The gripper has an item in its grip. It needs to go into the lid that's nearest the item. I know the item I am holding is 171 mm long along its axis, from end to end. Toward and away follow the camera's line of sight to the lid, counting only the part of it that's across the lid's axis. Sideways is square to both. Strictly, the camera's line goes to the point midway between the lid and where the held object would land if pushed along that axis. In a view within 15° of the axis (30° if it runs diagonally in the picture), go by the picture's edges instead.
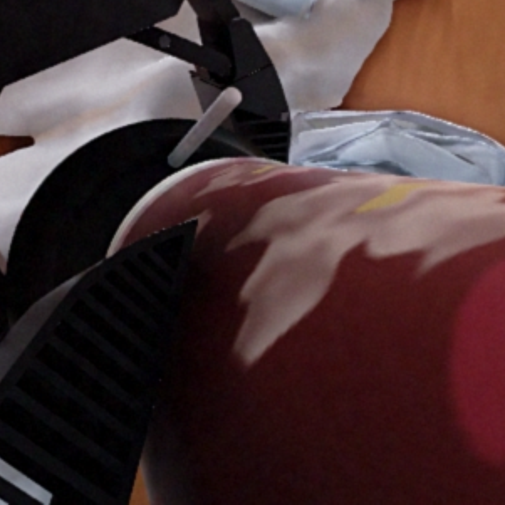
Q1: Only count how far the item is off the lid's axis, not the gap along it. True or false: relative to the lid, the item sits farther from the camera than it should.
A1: True
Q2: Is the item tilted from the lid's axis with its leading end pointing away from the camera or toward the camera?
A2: Toward
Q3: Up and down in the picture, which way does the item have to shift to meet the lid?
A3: Down
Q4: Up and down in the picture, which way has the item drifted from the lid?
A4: Up
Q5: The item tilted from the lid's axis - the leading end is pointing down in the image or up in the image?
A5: Up
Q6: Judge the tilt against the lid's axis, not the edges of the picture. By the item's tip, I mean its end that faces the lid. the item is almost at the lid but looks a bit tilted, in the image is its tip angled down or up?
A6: its tip is angled up.
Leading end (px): (227, 282)
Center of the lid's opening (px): (180, 275)
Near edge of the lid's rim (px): (73, 211)
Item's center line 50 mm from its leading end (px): (319, 357)
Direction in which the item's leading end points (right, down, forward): [-0.44, -0.02, 0.90]
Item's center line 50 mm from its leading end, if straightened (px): (311, 328)
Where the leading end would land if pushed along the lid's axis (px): (201, 268)
